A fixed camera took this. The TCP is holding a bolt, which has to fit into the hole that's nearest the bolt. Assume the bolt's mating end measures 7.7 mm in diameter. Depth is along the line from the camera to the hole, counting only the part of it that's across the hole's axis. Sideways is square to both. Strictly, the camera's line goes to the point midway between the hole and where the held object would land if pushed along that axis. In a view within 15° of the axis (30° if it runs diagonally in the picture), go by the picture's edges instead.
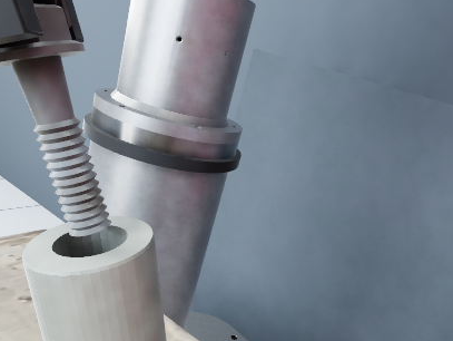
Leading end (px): [90, 227]
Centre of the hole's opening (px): [90, 239]
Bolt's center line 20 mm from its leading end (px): [56, 121]
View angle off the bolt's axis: 71 degrees
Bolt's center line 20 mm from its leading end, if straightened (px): [71, 119]

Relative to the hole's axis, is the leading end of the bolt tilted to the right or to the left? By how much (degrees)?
7 degrees right

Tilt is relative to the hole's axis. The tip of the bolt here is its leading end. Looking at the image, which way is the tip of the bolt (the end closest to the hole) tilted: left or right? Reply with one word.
right

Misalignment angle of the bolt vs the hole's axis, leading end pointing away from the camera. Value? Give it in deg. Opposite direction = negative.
-4

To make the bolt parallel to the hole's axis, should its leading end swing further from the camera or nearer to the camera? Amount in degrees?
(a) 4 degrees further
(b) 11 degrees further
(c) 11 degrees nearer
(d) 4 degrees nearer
a
